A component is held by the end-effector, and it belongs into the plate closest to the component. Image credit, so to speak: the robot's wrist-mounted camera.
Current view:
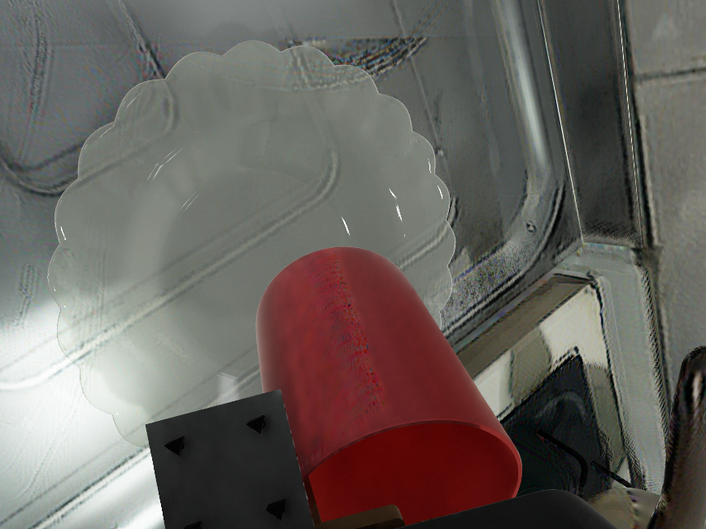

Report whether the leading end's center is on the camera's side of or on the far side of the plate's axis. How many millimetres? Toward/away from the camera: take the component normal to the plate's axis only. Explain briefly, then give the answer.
Leading end at [334, 315], plate at [288, 284]
Gap along the axis ≈ 34.3 mm
Pushed straight in, it lands at [302, 300]
Its miss has a component of 19.2 px away from the camera
Scale that way ≈ 1.71 px/mm
Offset = 19.2 / 1.71 = 11.2 mm
Answer: far side, 11.2 mm
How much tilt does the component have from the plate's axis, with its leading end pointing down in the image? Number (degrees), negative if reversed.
-25
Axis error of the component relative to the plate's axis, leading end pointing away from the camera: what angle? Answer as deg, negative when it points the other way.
6
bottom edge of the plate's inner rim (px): [211, 462]
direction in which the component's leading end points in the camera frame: [-0.17, -0.60, 0.78]
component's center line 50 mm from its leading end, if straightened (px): [399, 345]
